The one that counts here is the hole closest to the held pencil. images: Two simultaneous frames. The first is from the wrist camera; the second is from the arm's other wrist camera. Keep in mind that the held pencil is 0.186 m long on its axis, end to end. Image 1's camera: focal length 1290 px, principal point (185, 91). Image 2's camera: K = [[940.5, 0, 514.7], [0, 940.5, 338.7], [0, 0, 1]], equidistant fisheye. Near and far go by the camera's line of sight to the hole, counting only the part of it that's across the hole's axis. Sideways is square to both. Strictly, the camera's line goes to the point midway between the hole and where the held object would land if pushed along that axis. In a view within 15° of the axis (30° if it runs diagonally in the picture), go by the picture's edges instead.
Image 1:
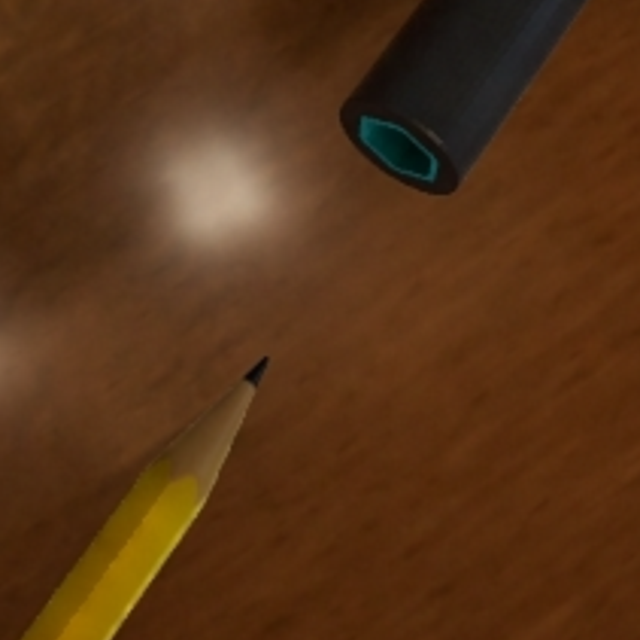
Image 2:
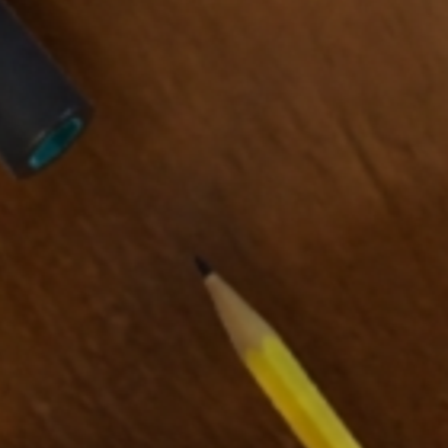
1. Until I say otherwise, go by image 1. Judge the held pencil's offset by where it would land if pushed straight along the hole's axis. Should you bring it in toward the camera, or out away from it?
In toward the camera
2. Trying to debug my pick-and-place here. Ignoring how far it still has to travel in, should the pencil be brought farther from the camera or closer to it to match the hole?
Closer
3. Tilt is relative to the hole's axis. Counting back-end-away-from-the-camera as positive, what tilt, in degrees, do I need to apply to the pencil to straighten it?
10.0 degrees
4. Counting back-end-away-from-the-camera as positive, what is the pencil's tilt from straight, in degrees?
-10.0 degrees
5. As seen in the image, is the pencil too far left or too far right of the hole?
Too far right
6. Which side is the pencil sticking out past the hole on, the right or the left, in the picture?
right
